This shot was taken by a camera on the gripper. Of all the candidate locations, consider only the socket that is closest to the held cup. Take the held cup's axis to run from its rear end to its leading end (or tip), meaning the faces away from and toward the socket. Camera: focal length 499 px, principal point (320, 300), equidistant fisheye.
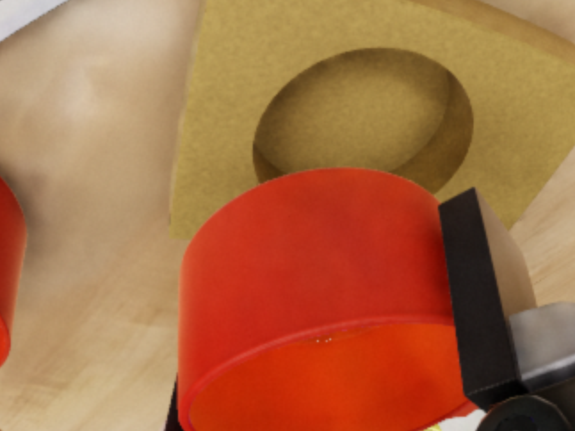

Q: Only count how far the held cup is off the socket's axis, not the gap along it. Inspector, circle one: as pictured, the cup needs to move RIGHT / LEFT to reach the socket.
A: Right
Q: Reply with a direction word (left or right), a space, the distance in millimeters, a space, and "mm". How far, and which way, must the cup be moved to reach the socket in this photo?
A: right 19.9 mm
